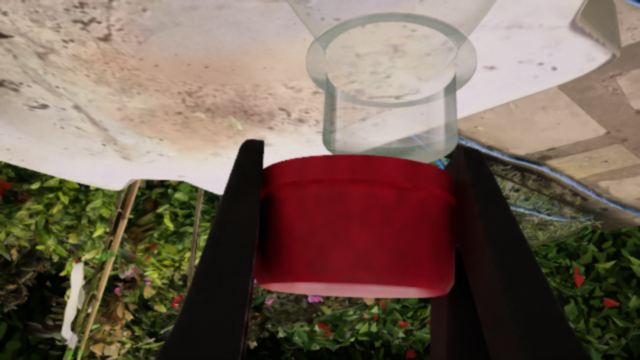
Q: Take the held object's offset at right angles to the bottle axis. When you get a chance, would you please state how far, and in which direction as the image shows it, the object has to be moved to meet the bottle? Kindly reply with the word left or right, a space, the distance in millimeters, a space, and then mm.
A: right 5.7 mm

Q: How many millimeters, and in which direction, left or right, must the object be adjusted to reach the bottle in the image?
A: 5.7 mm, right

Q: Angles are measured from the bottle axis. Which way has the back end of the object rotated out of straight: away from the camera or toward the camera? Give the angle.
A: Away from the camera, 6.8°

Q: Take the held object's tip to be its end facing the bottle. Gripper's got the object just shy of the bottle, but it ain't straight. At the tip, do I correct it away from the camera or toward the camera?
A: Away

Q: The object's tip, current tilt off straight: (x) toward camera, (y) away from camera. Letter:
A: x

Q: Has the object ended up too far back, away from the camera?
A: No

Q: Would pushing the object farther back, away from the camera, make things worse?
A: No
